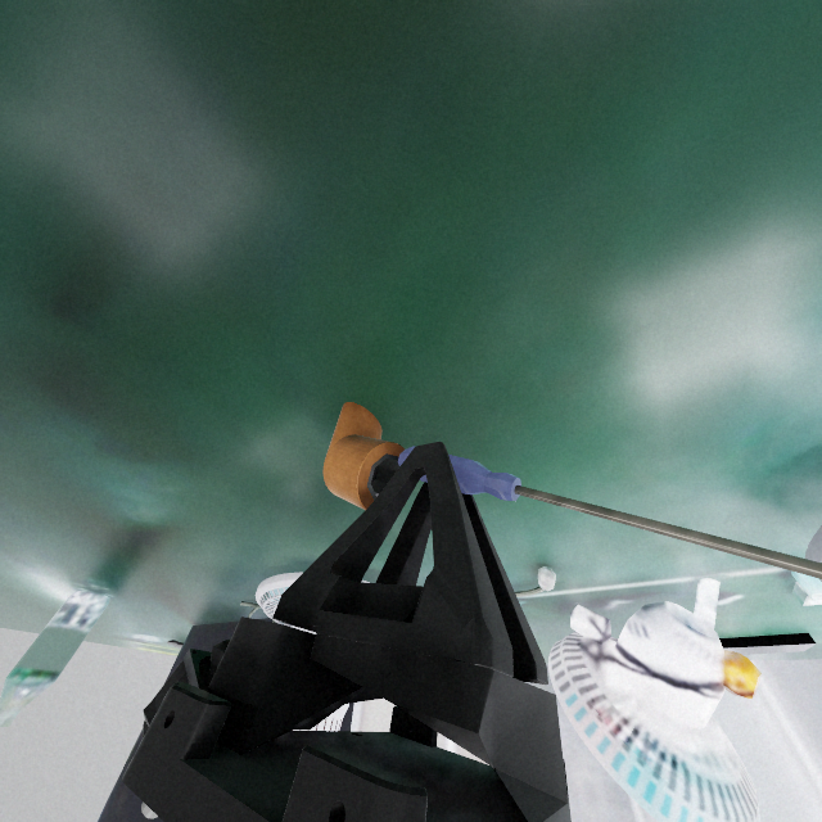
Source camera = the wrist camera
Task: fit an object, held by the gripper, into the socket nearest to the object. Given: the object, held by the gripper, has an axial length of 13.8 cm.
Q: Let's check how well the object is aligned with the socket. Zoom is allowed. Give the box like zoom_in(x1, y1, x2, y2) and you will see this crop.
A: zoom_in(320, 380, 510, 570)
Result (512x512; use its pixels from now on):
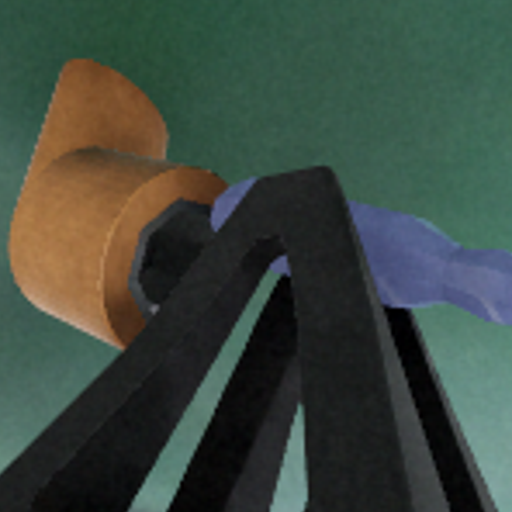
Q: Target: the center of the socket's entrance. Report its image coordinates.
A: (181,263)
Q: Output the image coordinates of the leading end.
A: (229,214)
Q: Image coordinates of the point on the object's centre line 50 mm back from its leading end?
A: (475,279)
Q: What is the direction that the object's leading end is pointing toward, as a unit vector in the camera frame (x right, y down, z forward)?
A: [-0.72, -0.07, 0.69]
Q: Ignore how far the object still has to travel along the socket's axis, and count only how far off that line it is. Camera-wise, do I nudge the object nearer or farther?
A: nearer
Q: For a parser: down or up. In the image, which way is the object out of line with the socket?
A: up
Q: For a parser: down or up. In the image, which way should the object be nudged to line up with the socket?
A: down
